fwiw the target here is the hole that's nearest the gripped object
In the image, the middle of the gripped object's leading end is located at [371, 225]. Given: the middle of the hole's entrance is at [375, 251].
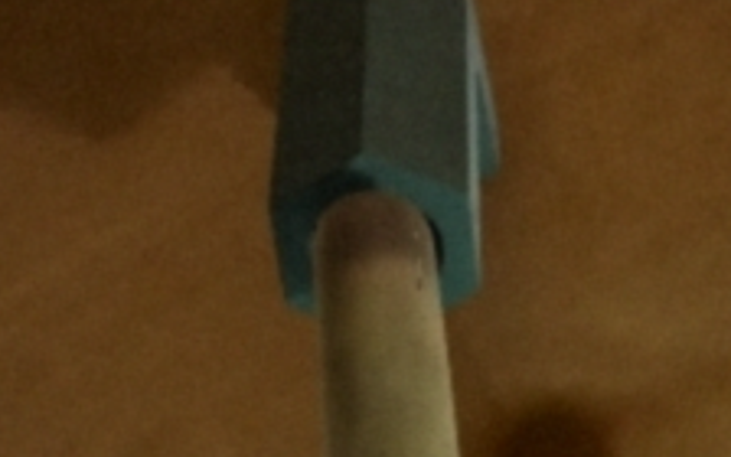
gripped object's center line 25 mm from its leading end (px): [384, 394]
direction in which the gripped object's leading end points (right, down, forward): [-0.10, -0.73, 0.67]
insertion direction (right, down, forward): [-0.03, -0.69, 0.72]
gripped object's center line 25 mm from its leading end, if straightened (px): [365, 382]
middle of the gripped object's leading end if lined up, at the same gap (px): [374, 282]
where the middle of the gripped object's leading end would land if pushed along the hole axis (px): [372, 194]

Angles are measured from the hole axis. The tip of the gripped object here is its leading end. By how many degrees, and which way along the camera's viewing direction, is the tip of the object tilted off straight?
3° toward the camera

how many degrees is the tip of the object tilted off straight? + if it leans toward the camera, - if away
+3°

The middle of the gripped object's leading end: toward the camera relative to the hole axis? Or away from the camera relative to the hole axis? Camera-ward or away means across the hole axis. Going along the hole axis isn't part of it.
toward

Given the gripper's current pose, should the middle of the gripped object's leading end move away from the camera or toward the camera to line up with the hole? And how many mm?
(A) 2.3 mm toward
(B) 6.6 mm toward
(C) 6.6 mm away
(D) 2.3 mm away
C

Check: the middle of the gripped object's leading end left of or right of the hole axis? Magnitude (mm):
left, 0.5 mm

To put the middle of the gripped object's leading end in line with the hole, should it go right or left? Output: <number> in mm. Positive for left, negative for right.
-0.5

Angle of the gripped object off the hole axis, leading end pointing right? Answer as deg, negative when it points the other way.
-4

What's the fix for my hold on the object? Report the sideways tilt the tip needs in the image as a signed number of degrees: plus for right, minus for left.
4°
